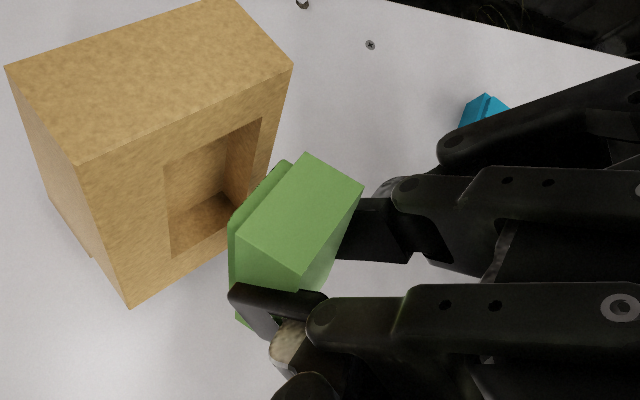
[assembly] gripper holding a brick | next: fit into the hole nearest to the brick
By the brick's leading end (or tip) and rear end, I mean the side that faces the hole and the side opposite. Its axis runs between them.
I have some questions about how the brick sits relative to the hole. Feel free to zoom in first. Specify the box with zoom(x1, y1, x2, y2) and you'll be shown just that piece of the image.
zoom(70, 30, 400, 360)
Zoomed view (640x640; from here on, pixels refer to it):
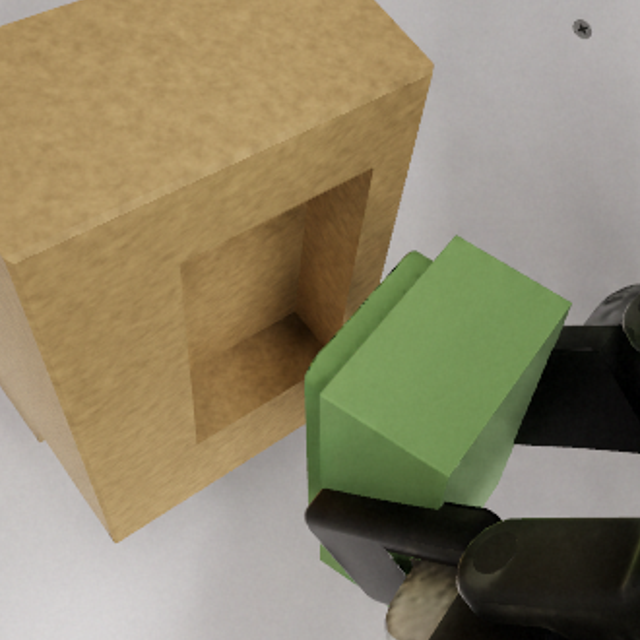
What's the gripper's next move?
Swing the brick's rear end 18 degrees to the left, pivoting on its leading end. Shift the brick 2.5 mm to the left and 4.5 mm further from the camera. Then guide it straight in.
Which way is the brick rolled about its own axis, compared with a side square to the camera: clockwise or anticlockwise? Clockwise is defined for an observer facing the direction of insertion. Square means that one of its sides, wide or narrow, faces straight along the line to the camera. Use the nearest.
clockwise
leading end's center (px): (355, 401)
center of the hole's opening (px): (274, 323)
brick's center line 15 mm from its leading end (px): (432, 450)
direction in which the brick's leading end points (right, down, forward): [-0.84, -0.51, 0.17]
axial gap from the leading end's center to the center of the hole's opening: 21.4 mm
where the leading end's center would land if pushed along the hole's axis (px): (279, 306)
